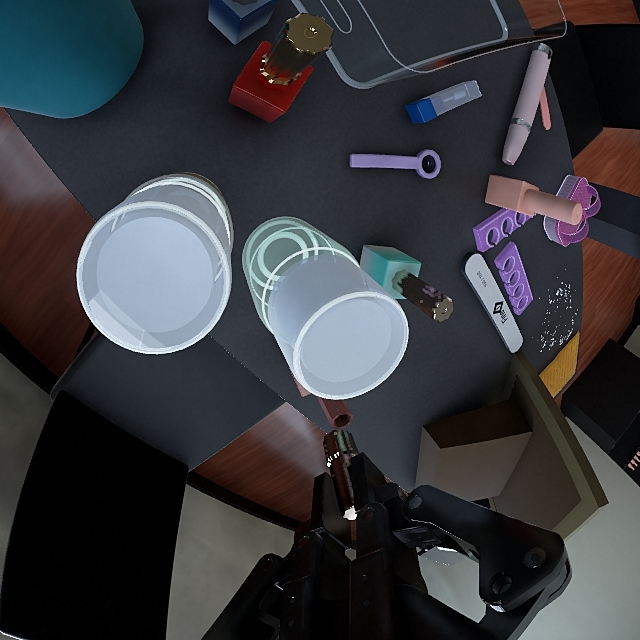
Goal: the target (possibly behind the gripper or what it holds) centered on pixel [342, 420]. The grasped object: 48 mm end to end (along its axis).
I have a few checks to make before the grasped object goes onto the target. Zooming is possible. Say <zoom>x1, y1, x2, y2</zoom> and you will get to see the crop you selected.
<zoom>280, 380, 400, 500</zoom>
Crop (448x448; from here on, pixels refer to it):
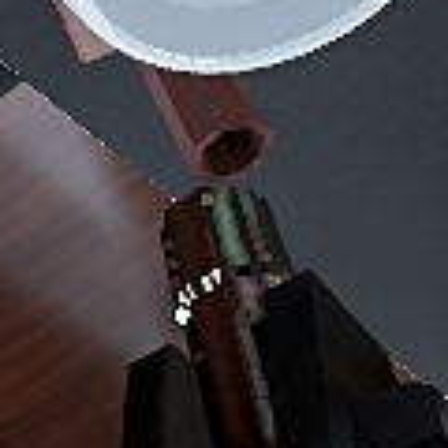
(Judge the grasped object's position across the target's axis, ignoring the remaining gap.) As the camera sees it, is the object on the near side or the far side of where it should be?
the far side
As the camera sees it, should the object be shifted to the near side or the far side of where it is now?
the near side
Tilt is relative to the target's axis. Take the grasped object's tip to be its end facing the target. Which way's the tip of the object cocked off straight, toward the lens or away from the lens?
Away
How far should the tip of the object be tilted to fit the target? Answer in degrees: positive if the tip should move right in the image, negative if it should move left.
-8°
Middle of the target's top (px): [232, 152]
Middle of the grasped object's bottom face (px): [214, 220]
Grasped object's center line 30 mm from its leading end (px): [261, 382]
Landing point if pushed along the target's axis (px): [201, 195]
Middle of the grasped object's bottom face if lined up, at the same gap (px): [246, 177]
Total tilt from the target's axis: 9 degrees
